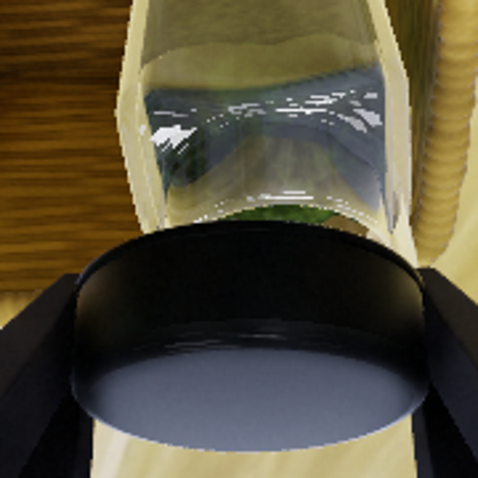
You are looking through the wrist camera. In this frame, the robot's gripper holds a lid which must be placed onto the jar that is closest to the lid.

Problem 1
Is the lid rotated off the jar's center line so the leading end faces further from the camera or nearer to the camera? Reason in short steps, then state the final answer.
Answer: If it were straight, the lid would be seen about 50° from end-on
It's seen about 65° from end-on
Its rear end leans 65 - 50 = 15° further from the camera, so its leading end points nearer to the camera
=> Nearer
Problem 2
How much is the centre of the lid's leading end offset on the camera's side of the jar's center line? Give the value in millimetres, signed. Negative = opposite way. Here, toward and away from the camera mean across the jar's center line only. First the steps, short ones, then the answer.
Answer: Leading end at (249, 306), jar at (279, 295)
Gap along the axis ≈ 5.9 mm
Pushed straight on, it lands at (248, 271)
Its miss has a component of 25.7 px nearer to the camera
Scale that way ≈ 4.98 px/mm
Offset = 25.7 / 4.98 = 5.2 mm
=> 5.2
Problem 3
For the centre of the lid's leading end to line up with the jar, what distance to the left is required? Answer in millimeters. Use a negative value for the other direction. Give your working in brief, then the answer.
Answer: Leading end at (249, 306), jar at (279, 295)
Gap along the axis ≈ 5.9 mm
Pushed straight on, it lands at (248, 271)
Its miss has a component of 29.5 px to the left
Scale that way ≈ 7.61 px/mm
Offset = 29.5 / 7.61 = 3.9 mm
=> -3.9
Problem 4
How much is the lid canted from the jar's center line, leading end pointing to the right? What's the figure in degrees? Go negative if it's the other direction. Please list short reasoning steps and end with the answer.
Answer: Leading end at (249, 306)
10 mm back along its center line: (250, 381)
If it were straight, that would be at (251, 371)
The difference has a component of 2.2 px to the left
At about 8.46 px/mm, that's 2.2 / 8.46 = 0.3 mm
Its rear end leans asin(0.3 / 10) = 2° that way, so its leading end points to the right
=> 2
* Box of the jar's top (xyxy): [140, 193, 417, 375]
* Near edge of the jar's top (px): (276, 193)
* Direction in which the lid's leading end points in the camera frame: [-0.02, -0.79, 0.61]
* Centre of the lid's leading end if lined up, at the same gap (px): (281, 330)
